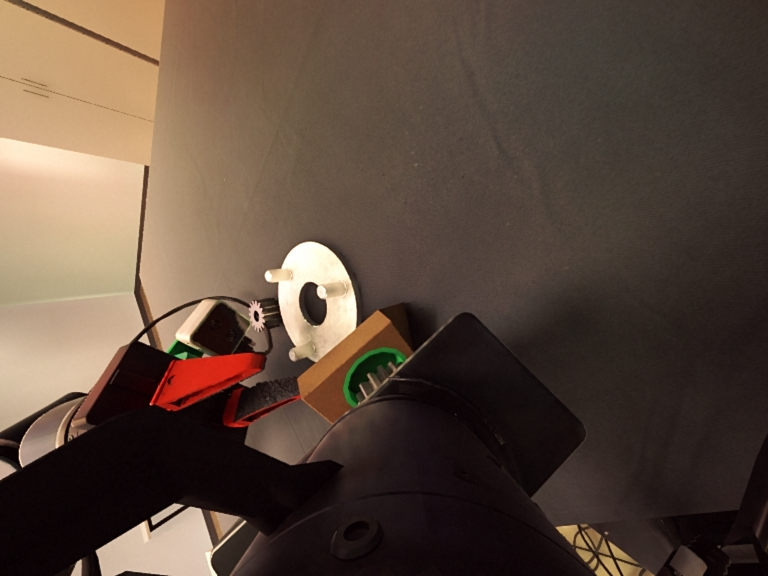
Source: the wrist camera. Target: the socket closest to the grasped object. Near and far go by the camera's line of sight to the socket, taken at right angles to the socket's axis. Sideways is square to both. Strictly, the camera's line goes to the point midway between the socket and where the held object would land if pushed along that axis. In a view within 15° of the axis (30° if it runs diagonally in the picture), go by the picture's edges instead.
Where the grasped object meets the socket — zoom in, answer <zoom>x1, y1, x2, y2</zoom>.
<zoom>320, 330, 420, 430</zoom>
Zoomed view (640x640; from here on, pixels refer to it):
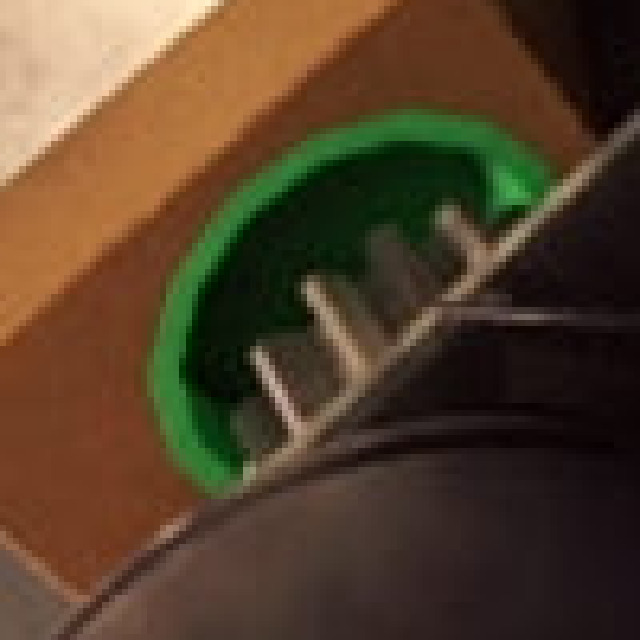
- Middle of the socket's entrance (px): (374, 322)
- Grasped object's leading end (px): (417, 361)
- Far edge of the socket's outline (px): (457, 443)
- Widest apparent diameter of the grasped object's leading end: 403 px
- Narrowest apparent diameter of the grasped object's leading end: 256 px
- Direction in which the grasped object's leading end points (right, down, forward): [-0.44, -0.38, 0.81]
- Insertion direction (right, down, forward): [-0.41, -0.25, 0.88]
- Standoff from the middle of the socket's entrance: 7 mm
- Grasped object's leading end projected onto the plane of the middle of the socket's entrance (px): (391, 324)
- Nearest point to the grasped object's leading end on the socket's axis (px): (399, 360)
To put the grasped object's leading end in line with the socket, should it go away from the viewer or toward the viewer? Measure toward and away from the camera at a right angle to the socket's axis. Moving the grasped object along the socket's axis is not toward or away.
Toward
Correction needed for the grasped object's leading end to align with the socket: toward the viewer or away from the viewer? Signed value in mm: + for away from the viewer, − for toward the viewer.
-2
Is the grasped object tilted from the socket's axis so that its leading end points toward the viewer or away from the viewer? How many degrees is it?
Toward, 8°
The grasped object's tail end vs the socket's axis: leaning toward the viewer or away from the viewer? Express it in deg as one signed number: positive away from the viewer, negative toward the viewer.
+8
